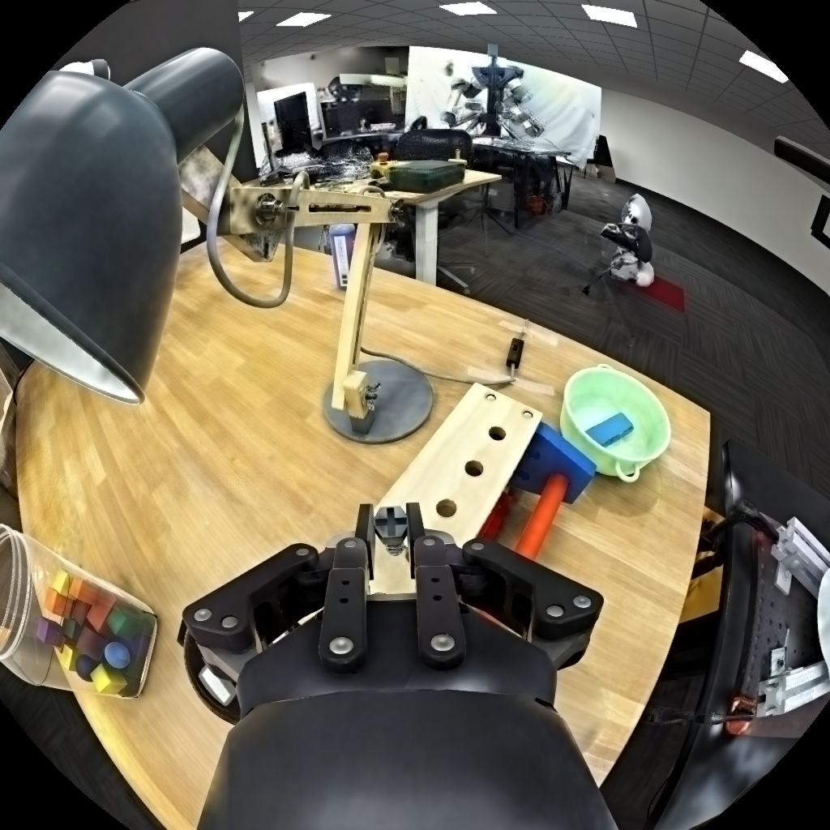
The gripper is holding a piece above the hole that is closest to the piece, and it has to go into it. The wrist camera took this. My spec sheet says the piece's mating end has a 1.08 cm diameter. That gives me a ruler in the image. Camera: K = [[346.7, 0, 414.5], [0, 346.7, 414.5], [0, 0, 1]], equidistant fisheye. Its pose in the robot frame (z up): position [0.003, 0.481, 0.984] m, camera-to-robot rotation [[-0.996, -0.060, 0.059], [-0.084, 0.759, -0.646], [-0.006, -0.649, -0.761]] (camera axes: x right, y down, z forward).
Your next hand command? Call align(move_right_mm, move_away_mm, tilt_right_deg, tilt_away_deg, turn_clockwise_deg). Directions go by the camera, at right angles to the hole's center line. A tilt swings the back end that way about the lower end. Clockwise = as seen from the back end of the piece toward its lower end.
align(13.0, -0.4, -1, 1, 0)

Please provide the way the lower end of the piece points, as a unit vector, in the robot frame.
[0.02, -0.02, -1.00]

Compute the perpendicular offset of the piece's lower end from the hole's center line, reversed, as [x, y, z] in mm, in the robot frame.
[-12.8, -2.0, 0.0]

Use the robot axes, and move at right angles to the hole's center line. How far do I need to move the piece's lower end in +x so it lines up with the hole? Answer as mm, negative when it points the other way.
-12.8

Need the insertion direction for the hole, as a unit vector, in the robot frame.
[0.00, 0.00, -1.00]

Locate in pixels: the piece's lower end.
(395, 550)

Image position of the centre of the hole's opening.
(415, 554)

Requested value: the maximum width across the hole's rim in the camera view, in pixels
22

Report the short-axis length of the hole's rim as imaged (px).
20

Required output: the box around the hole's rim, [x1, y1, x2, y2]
[404, 544, 426, 564]

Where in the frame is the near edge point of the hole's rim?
(417, 564)

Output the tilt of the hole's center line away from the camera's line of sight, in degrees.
17

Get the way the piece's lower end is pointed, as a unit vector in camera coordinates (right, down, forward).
[-0.01, 0.63, 0.78]

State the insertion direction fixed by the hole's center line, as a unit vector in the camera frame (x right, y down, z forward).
[0.01, 0.65, 0.76]

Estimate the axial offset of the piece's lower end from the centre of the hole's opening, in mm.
9.8

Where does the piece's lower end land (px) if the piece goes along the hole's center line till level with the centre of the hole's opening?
(396, 555)
